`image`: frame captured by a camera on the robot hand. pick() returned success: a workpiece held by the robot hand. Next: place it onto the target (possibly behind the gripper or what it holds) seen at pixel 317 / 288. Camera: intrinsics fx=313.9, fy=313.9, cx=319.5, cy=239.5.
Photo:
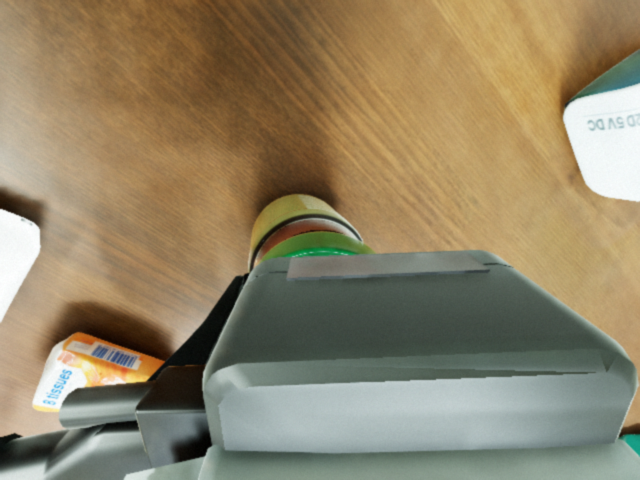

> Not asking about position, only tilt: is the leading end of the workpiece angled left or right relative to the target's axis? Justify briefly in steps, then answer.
Leading end at (321, 301)
10 mm back along its center line: (321, 313)
If it were straight, that would be at (325, 313)
The difference has a component of 3.9 px left
At about 2.39 px/mm, that's 3.9 / 2.39 = 1.6 mm
Its rear end leans asin(1.6 / 10) = 9° that way, so its leading end points right
So: right
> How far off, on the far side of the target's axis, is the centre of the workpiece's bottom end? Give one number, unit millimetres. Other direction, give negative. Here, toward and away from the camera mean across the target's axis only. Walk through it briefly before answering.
Leading end at (321, 301), target at (317, 288)
Gap along the axis ≈ 9.6 mm
Pushed straight on, it lands at (317, 291)
Its miss has a component of 2.2 px to the far side
Scale that way ≈ 1.84 px/mm
Offset = 2.2 / 1.84 = 1.2 mm
So: 1.2
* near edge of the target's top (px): (296, 233)
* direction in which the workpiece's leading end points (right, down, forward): [-0.02, -0.34, 0.94]
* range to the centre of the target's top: 15.2 cm
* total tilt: 10 degrees
